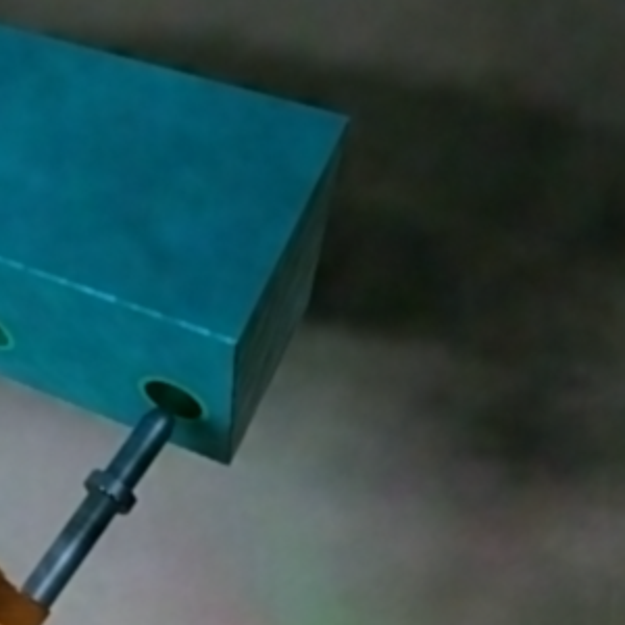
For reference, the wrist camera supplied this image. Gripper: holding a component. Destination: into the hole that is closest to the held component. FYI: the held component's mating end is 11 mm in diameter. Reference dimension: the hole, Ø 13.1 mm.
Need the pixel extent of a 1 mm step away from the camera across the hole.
2.0
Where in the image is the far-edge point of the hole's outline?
(167, 411)
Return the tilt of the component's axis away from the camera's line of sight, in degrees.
68
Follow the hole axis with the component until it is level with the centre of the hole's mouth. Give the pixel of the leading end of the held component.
(172, 400)
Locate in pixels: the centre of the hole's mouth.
(173, 400)
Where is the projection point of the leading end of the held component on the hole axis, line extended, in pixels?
(165, 414)
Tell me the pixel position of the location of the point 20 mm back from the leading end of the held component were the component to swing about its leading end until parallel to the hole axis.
(122, 498)
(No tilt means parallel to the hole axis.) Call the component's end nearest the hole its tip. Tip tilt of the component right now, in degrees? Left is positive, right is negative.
-8°
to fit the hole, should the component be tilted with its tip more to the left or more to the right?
left
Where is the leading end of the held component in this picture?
(165, 414)
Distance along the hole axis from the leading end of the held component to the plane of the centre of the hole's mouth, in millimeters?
3 mm
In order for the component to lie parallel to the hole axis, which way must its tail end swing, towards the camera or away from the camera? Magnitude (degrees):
0°
